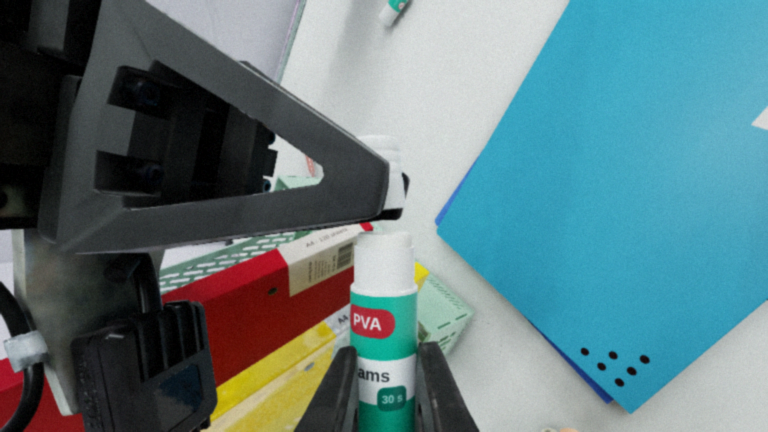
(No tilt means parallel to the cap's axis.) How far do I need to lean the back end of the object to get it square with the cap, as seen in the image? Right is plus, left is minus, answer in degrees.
6°
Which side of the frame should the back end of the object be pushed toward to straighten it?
Right
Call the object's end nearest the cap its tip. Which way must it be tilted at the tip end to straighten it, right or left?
left
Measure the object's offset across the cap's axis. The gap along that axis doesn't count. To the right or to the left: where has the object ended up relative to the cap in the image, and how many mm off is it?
To the right, 2.9 mm
